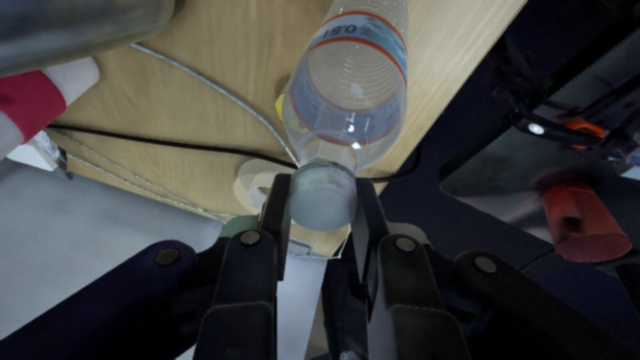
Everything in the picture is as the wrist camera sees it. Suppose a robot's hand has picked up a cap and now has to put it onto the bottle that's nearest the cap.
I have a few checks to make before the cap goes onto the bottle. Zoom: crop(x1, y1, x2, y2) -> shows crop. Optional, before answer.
crop(260, 120, 370, 230)
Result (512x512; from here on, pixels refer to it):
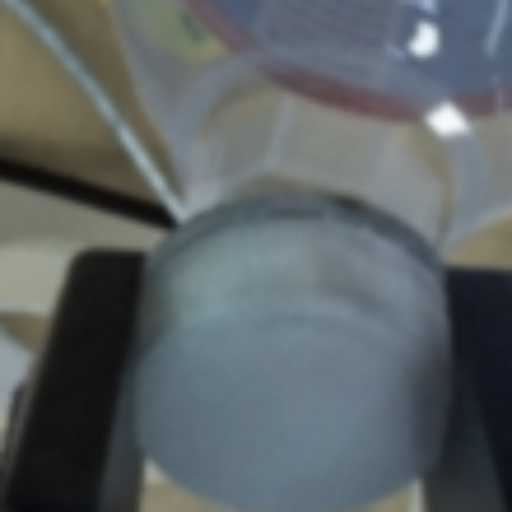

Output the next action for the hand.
Swing the cap's rear end 11° left and 9° away from the camera, pivoting on its leading end. Shift the cap 3 mm toward the camera. Then slide it straight on.

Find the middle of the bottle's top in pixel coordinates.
(301, 257)

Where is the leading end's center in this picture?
(292, 317)

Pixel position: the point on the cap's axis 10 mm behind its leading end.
(293, 400)

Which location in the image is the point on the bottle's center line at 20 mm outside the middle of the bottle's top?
(249, 441)

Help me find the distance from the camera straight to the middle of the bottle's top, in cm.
11.2 cm

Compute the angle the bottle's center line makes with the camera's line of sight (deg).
49

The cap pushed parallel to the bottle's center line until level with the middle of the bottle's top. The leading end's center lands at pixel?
(302, 282)
